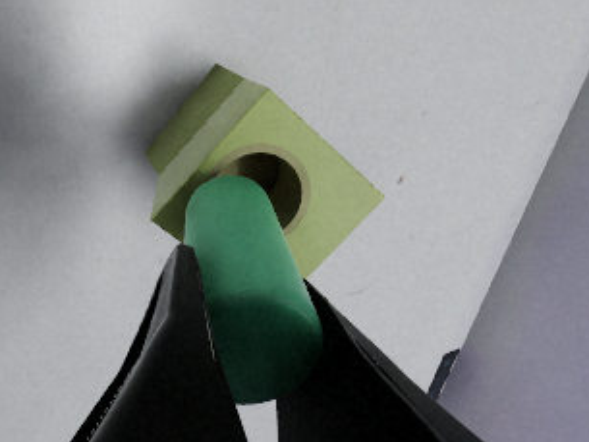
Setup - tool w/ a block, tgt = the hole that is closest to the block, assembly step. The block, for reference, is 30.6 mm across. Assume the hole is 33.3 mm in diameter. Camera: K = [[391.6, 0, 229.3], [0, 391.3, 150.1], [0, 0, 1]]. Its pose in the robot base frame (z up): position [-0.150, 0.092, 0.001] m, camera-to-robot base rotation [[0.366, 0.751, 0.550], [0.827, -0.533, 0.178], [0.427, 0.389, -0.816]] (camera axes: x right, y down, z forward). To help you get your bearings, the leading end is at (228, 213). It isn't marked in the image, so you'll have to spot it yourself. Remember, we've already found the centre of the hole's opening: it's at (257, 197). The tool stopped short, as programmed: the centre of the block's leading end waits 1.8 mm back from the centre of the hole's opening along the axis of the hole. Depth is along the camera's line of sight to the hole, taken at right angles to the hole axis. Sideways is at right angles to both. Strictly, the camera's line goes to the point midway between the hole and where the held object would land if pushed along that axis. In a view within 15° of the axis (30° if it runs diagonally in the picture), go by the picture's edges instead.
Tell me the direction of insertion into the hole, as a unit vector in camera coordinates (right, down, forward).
[-0.11, -0.24, 0.96]
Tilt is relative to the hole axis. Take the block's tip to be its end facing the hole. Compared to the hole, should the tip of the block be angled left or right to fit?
Left.
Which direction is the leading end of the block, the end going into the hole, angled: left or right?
right
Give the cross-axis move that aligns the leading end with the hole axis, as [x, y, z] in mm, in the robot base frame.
[0.1, 11.4, 2.5]
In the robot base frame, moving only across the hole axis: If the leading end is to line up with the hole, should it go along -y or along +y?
+y
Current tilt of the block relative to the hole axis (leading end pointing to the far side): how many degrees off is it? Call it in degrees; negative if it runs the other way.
-4
